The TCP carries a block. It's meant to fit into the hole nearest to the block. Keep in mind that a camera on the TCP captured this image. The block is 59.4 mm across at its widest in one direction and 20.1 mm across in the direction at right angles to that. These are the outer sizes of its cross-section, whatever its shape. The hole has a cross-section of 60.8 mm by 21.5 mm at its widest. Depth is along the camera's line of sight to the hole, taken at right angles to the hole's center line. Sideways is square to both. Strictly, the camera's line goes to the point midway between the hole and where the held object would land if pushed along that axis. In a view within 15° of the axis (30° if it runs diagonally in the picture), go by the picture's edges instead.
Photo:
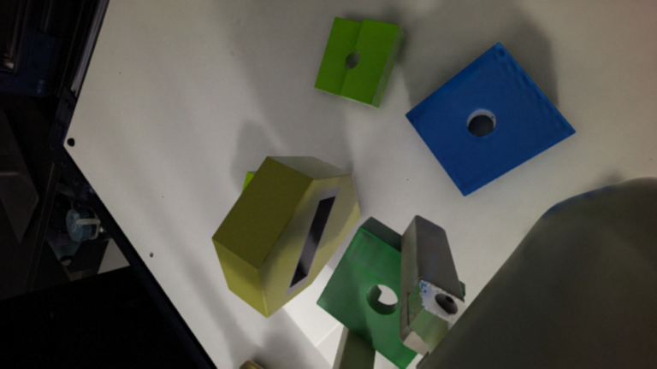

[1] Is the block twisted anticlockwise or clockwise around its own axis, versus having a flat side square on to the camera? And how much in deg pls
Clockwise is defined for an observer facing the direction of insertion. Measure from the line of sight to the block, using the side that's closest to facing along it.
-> 32 deg anticlockwise
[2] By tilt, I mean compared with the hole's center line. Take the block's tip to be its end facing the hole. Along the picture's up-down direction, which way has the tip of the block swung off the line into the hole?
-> Upward
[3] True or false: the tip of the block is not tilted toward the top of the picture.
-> False
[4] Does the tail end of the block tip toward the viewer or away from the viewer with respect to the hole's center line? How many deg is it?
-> 7 deg away
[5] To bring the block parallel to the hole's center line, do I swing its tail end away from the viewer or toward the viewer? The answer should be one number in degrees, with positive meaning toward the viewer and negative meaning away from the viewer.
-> 7
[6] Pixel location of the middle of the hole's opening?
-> (312, 241)
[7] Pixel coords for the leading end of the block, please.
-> (343, 259)
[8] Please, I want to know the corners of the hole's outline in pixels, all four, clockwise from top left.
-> (320, 200), (336, 195), (307, 275), (289, 288)
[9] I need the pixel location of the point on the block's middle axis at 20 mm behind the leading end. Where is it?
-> (371, 280)
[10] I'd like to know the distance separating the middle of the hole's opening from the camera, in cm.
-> 18.7 cm
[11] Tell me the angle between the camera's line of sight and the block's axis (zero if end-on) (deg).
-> 84
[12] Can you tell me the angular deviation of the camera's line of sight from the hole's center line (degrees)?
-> 70
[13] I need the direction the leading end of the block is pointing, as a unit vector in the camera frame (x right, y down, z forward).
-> [-0.81, -0.51, 0.28]
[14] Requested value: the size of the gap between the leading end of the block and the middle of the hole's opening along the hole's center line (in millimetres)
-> 22.4
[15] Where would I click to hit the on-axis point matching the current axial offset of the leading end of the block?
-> (343, 259)
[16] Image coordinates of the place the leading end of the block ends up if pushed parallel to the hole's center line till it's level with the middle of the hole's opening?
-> (312, 242)
